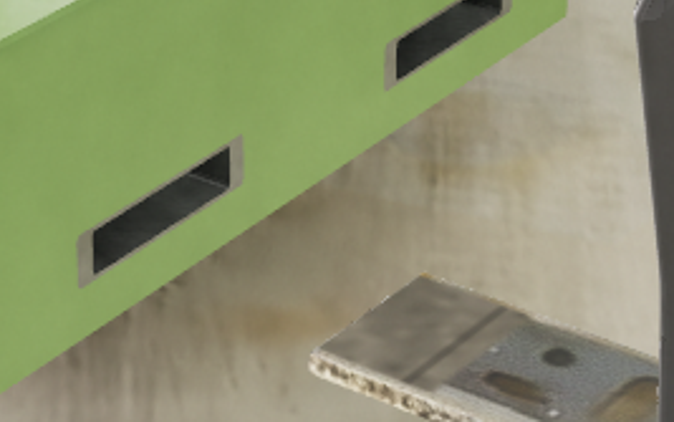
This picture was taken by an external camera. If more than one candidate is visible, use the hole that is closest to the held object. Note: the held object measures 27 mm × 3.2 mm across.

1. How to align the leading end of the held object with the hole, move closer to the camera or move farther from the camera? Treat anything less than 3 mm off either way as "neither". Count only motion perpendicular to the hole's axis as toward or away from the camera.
Closer
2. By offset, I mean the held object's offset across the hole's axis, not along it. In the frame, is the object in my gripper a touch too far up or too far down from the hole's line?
down
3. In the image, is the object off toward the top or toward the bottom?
Bottom
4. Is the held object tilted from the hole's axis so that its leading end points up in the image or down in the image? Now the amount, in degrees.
0.7° up
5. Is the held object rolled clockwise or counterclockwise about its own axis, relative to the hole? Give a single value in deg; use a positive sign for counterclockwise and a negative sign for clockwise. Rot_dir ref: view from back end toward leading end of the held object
-1.1
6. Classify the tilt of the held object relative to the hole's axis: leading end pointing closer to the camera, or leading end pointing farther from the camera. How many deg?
0.4° closer
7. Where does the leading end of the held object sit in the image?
[367, 320]
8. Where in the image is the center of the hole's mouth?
[163, 209]
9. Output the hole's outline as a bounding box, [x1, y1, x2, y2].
[92, 145, 230, 276]
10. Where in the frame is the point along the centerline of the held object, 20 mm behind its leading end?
[494, 369]
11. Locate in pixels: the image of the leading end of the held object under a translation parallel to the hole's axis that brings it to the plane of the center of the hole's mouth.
[169, 248]
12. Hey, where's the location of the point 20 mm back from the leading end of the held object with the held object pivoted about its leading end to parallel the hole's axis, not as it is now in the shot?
[494, 367]
